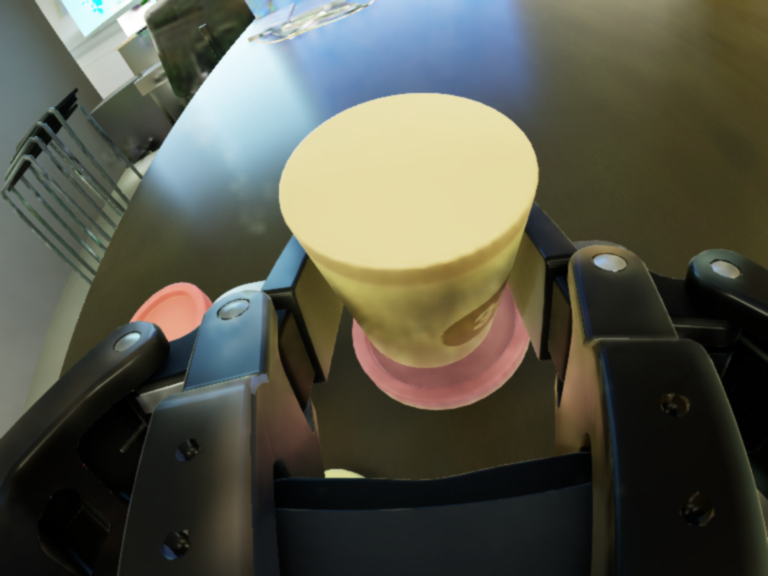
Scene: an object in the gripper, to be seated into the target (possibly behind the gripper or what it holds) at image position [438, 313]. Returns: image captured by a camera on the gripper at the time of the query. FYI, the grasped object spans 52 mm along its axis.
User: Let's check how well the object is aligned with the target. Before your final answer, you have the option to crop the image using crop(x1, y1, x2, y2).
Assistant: crop(210, 140, 640, 570)
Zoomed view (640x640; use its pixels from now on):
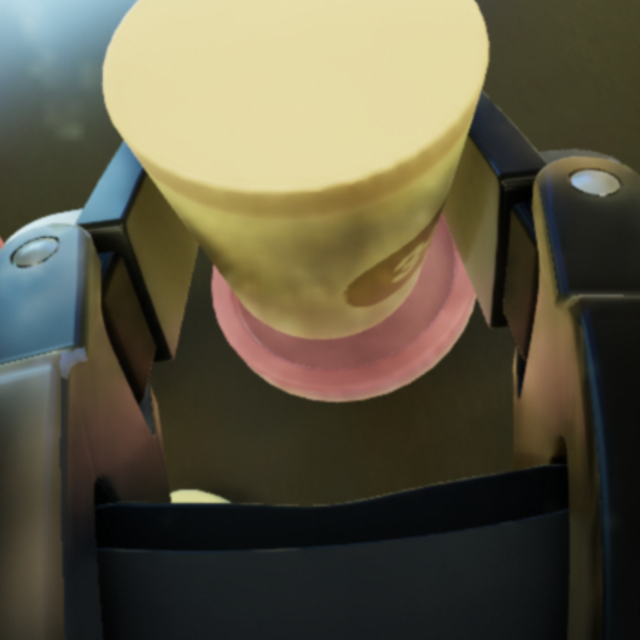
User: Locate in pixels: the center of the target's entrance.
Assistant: x=339, y=258
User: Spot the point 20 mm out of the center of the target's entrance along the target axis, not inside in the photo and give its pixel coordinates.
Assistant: x=316, y=197
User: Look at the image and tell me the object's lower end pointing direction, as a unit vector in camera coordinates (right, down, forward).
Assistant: [0.17, 0.52, 0.84]
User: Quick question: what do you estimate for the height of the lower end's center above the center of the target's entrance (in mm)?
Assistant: 5.8
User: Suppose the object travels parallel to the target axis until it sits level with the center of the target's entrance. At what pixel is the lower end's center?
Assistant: x=330, y=261
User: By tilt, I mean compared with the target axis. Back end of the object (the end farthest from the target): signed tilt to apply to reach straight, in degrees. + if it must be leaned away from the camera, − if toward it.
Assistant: 6°
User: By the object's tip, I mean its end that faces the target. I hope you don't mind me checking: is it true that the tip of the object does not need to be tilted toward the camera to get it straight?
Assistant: No
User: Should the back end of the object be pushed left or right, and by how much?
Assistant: Left, 7°
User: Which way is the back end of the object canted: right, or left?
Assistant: It's canted right.
